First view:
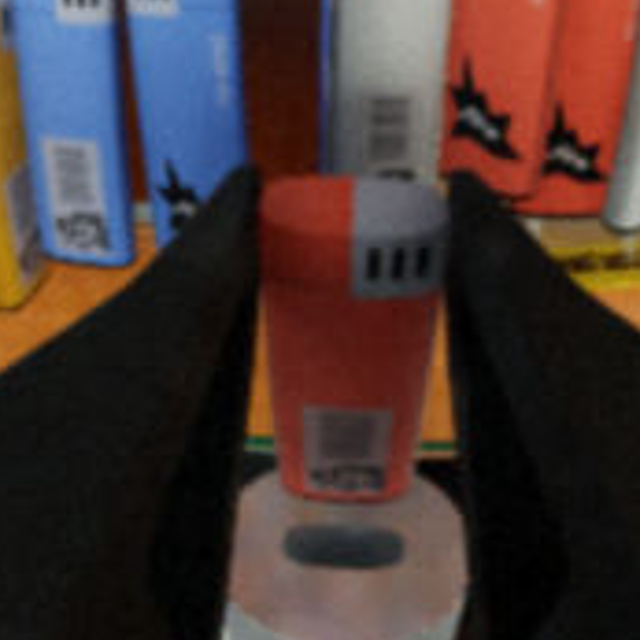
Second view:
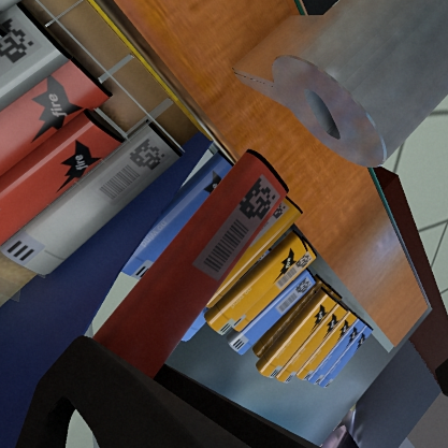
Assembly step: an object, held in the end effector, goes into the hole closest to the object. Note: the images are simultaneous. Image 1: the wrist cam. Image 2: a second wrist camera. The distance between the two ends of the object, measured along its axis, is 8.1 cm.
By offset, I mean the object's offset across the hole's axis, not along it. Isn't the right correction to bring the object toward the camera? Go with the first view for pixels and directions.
No
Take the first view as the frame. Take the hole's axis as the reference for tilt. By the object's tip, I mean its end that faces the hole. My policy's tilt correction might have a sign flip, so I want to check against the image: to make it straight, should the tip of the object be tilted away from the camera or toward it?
The tip should be tilted toward the camera.
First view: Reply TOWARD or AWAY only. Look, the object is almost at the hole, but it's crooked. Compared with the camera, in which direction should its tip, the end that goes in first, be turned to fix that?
TOWARD
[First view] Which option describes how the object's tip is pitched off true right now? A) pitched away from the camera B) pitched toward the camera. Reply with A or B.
A
